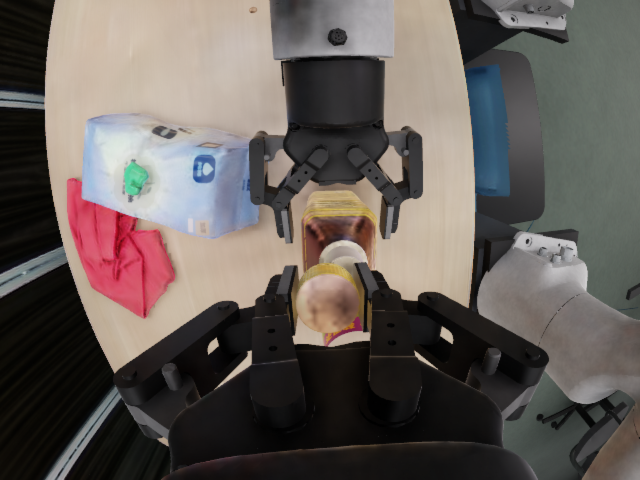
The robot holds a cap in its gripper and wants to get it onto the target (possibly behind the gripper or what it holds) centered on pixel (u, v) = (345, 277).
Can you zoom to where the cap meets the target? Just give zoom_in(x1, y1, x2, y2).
zoom_in(240, 210, 370, 340)
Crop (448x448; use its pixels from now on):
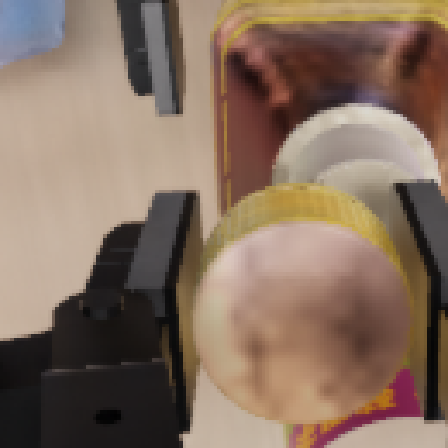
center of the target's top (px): [364, 231]
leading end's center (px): [299, 279]
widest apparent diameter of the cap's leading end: 200 px
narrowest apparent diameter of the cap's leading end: 189 px
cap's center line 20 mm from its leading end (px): [302, 321]
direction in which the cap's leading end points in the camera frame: [0.00, -0.12, 0.99]
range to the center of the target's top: 16.7 cm
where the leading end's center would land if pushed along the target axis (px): [298, 253]
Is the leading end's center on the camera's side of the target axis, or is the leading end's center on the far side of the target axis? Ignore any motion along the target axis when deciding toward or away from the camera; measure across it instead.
far side
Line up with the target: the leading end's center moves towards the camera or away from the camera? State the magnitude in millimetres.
towards, 2.6 mm
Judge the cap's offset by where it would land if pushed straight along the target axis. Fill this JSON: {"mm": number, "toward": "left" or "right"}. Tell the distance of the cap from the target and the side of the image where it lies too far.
{"mm": 11.7, "toward": "left"}
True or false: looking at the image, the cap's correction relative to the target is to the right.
True
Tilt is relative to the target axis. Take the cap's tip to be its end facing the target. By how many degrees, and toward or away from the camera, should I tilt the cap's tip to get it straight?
9.0 degrees, toward the camera.
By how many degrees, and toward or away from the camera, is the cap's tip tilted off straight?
9.0 degrees, away from the camera.
